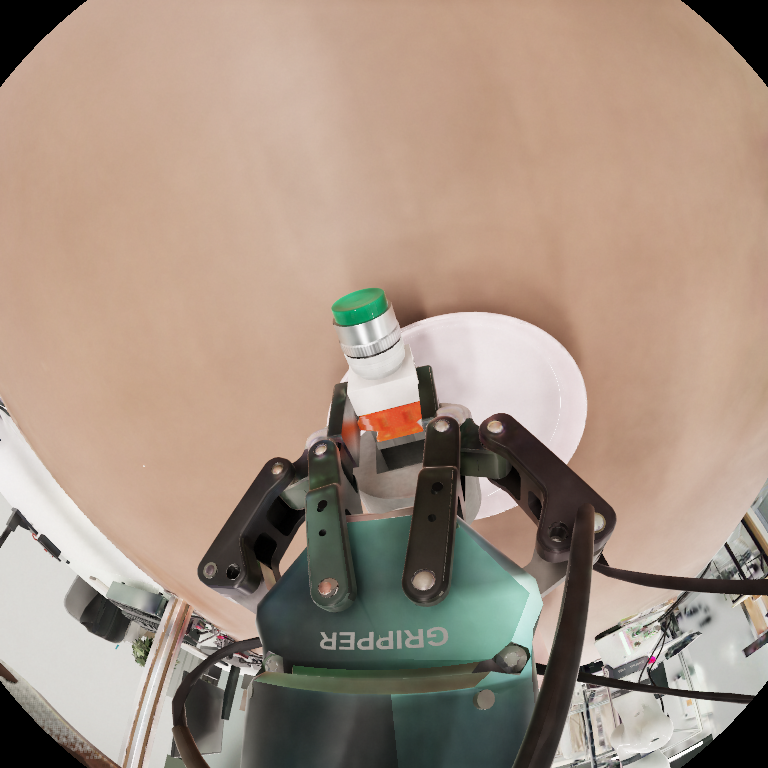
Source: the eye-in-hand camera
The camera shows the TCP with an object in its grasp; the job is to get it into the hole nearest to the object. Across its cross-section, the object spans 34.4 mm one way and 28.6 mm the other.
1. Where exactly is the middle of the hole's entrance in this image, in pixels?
(406, 447)
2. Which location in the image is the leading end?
(404, 437)
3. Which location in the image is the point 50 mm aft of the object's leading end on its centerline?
(378, 362)
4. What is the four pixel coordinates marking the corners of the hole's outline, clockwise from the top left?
(375, 439), (434, 423), (443, 456), (376, 474)
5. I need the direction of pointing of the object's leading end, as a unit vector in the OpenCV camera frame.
[0.27, 0.78, 0.56]
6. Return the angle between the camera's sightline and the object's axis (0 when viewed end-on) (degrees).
46.2°
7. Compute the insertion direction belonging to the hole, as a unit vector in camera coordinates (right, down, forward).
[0.30, 0.83, 0.47]
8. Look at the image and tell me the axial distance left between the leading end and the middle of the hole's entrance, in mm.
3.5 mm
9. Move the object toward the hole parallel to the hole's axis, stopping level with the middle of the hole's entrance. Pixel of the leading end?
(406, 441)
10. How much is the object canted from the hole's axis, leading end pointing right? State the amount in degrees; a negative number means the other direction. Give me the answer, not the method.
-0.3
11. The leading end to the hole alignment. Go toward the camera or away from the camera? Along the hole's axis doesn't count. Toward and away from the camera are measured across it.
Toward
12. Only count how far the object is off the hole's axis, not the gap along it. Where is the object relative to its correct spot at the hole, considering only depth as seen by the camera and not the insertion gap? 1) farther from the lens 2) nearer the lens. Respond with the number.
1
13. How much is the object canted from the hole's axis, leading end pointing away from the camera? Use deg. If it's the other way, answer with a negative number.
5.8
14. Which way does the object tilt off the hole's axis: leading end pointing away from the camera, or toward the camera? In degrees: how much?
Away, 5.8°
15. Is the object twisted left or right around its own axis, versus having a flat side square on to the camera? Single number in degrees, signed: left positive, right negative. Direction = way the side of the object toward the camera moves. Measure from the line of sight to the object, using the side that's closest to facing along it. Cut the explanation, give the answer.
7.6
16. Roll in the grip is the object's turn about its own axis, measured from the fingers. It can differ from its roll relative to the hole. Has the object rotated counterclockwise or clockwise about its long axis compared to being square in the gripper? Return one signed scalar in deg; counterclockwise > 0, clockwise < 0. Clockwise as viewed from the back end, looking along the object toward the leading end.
3.4
